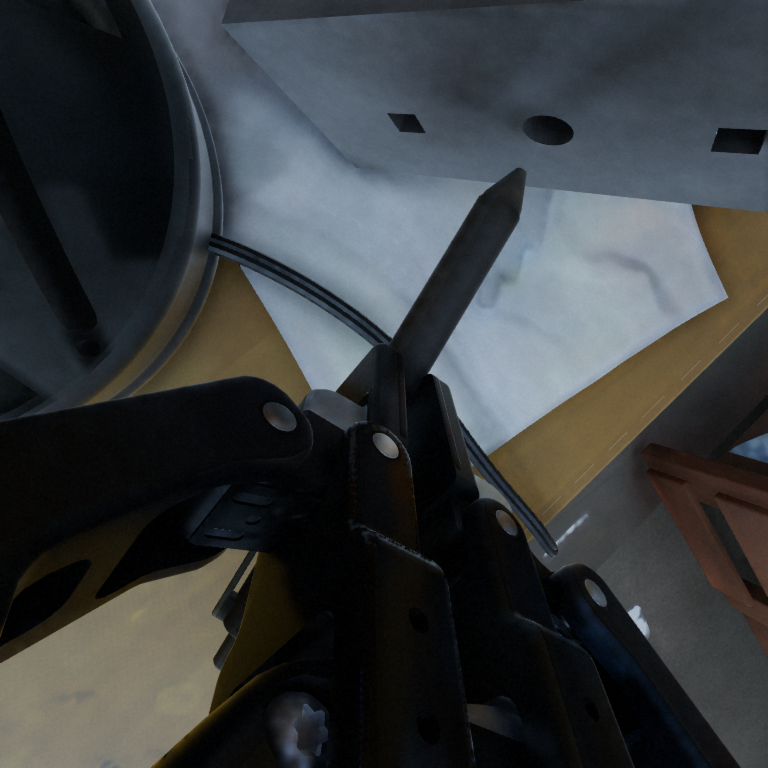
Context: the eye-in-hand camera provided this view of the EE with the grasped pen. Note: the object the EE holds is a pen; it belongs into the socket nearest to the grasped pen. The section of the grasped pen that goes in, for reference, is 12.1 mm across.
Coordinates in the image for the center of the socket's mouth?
(547, 131)
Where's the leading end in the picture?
(521, 170)
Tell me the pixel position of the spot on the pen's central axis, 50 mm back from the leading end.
(423, 333)
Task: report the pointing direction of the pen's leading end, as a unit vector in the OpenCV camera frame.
[0.52, -0.85, 0.08]
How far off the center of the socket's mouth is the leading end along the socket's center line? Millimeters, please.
12.2 mm
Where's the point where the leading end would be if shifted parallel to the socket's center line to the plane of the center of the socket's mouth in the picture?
(537, 125)
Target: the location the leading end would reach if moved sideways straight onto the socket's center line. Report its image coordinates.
(532, 176)
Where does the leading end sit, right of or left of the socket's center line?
left
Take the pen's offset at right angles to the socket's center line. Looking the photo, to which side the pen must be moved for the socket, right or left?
Right
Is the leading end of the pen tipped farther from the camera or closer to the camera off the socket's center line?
farther
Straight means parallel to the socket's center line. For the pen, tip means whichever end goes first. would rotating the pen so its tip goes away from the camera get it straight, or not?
no
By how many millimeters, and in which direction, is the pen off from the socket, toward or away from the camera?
1.6 mm toward the camera
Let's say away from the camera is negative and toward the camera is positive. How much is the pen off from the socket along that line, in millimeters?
+1.6 mm
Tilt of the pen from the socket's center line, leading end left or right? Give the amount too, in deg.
right, 12°
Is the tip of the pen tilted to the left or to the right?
The tip is tilted to the right.
